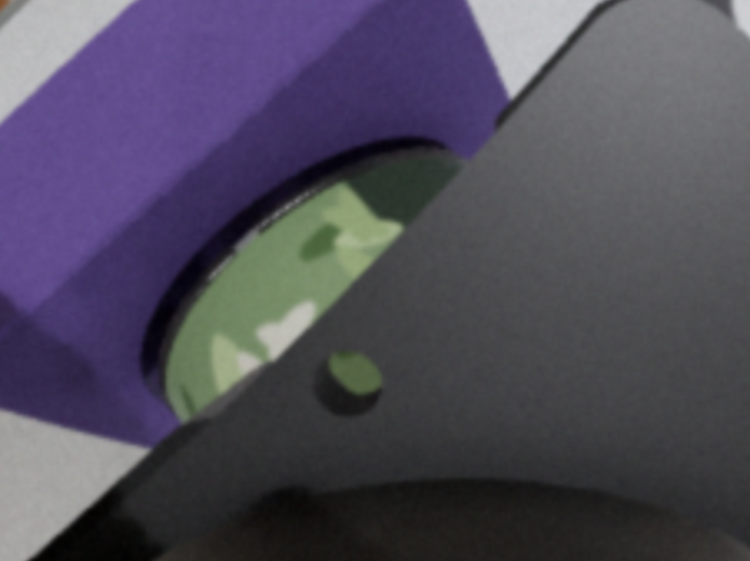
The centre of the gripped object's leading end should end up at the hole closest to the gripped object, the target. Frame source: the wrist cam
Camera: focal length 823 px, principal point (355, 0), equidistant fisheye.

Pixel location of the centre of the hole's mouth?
(317, 290)
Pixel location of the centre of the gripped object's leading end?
(334, 303)
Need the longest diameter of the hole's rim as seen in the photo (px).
388 px
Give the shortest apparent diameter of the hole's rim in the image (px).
181 px
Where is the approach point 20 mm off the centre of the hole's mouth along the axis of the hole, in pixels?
(378, 365)
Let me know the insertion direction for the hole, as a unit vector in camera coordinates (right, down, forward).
[-0.57, -0.50, 0.65]
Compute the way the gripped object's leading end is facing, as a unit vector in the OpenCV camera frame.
[-0.56, -0.46, 0.69]
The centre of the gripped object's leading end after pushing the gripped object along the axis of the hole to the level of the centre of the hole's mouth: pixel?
(322, 288)
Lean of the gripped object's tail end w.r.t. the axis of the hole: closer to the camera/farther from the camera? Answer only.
closer
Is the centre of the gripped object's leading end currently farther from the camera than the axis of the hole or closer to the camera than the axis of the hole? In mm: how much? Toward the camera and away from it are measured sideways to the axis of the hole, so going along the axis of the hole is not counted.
farther, 0.4 mm
